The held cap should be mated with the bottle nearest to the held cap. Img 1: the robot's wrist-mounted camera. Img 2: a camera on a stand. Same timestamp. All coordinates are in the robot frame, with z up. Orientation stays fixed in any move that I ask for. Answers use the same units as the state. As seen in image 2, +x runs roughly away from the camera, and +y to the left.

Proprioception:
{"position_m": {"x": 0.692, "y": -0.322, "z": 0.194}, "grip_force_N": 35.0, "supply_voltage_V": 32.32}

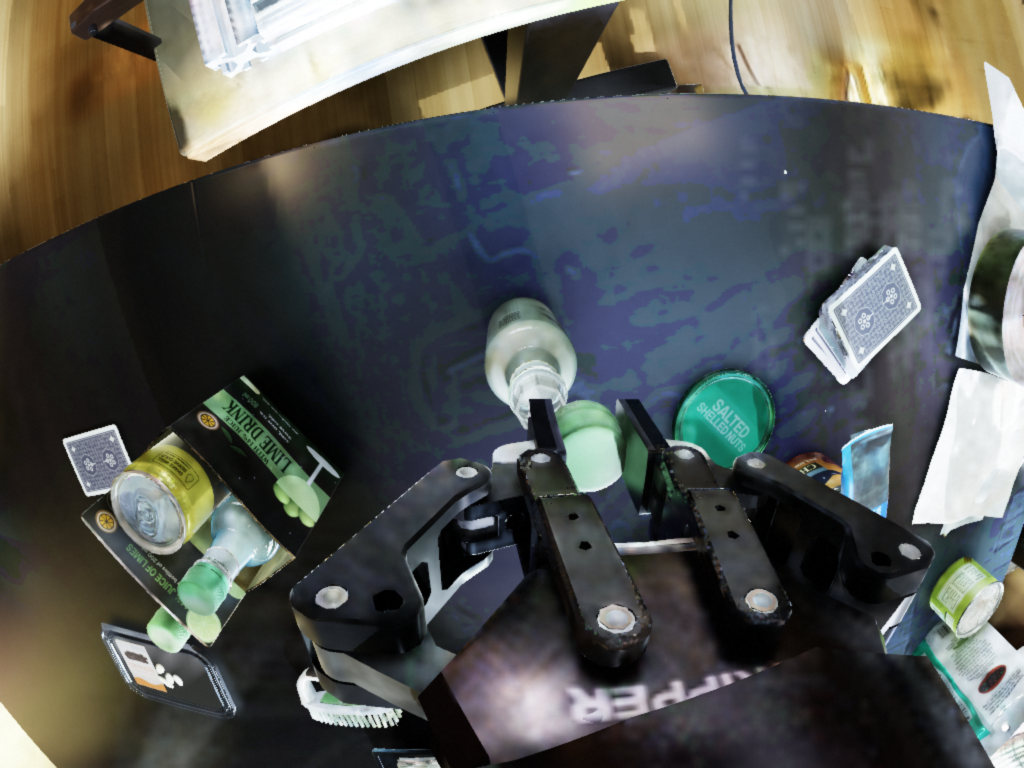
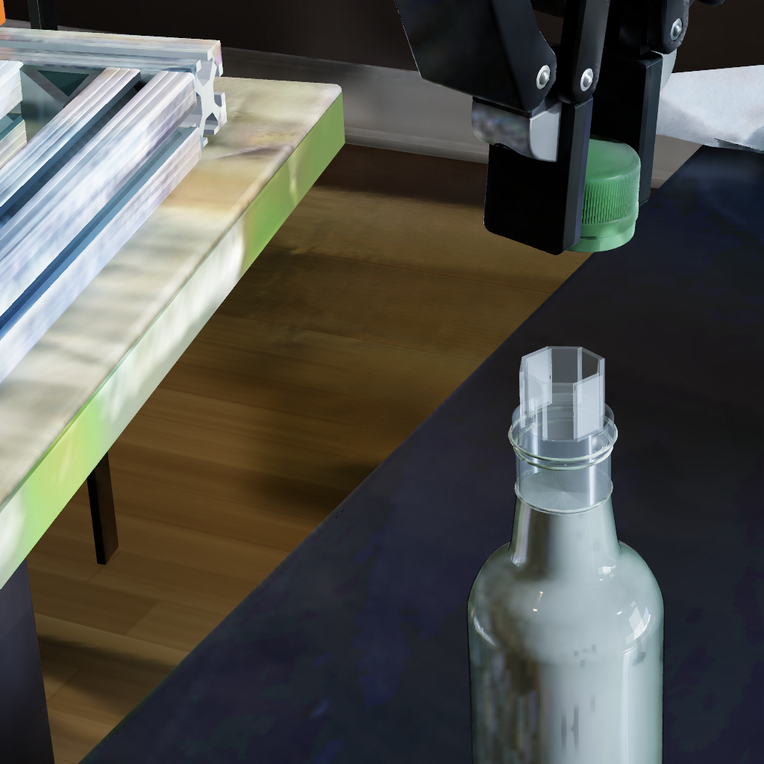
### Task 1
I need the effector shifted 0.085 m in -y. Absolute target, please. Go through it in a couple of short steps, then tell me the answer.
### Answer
Now at {"x": 0.692, "y": -0.322, "z": 0.194}
Move by {"x": 0.000, "y": -0.085, "z": 0.000}
x: 0.692 + 0.000 = 0.692
y: -0.322 - 0.085 = -0.407
z: 0.194 + 0.000 = 0.194
Answer: {"x": 0.692, "y": -0.407, "z": 0.194}

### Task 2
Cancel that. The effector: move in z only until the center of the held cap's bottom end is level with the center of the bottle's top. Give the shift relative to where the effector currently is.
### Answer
{"x": 0.000, "y": 0.000, "z": -0.030}
